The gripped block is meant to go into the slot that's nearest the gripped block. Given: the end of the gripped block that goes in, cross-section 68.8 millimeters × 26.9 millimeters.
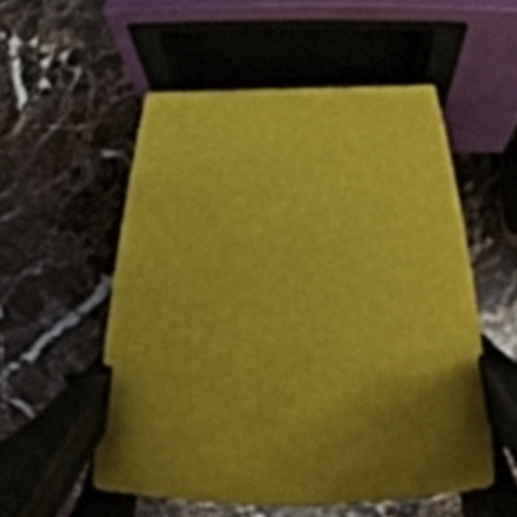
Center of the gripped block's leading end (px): (291, 119)
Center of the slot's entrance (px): (296, 67)
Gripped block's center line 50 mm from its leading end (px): (293, 319)
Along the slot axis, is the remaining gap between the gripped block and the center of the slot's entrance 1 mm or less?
No
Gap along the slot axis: 14.5 mm
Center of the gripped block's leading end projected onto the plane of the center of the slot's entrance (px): (293, 76)
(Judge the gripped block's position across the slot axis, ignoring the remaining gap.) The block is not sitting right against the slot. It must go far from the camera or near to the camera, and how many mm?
Near to the camera, by 3.5 mm.
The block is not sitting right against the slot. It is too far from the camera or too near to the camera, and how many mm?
Too far from the camera, by 3.5 mm.
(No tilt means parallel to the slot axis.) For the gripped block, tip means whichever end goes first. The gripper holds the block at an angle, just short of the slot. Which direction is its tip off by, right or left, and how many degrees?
Left, 3 degrees
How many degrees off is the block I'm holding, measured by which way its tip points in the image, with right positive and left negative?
-3°
